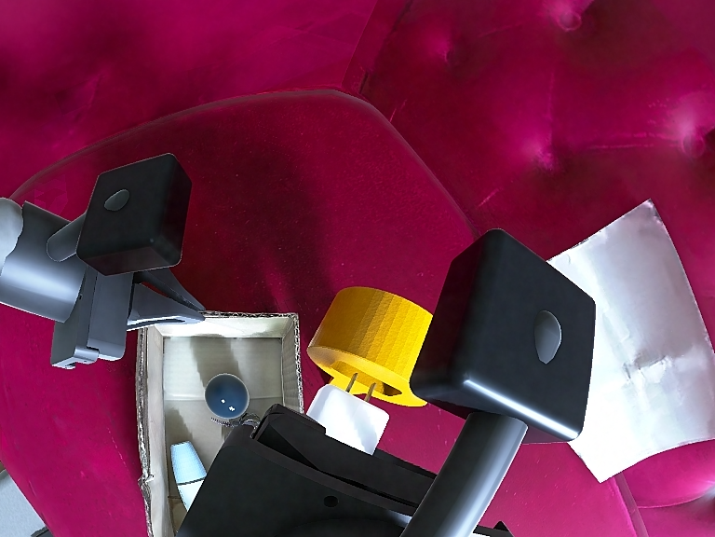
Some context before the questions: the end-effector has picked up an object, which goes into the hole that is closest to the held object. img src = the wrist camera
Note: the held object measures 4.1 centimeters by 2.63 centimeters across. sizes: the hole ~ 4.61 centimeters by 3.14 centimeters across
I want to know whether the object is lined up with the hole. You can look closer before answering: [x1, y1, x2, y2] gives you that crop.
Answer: [290, 310, 450, 470]
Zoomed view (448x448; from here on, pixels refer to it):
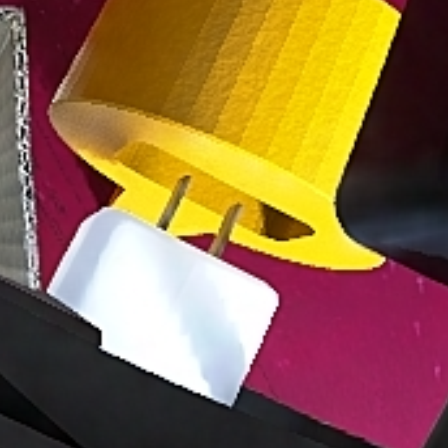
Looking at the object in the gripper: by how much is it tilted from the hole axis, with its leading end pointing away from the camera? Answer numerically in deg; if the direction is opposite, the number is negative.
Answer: +3
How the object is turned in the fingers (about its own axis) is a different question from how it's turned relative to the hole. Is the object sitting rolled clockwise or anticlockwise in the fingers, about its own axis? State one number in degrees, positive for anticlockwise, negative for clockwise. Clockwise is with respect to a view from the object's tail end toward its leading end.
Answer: +2
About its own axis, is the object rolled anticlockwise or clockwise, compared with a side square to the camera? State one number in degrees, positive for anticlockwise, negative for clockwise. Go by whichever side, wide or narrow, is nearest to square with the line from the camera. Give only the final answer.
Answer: -13
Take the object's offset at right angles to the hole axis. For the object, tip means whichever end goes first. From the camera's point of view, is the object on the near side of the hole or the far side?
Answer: The near side.
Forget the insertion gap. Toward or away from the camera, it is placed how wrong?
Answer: Too much toward the camera
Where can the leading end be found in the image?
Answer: (211, 191)
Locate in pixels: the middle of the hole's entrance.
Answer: (212, 195)
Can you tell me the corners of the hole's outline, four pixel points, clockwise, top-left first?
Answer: (109, 158), (137, 136), (325, 232), (275, 243)
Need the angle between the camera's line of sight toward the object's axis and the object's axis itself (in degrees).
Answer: 73°
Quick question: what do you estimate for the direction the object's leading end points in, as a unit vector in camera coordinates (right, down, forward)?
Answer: [0.41, -0.74, 0.54]
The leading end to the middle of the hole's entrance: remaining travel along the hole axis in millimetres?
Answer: 3 mm
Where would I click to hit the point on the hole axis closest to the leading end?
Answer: (206, 206)
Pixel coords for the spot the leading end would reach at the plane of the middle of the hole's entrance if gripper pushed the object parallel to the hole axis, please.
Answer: (216, 179)
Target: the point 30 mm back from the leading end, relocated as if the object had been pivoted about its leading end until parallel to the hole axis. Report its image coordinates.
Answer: (151, 319)
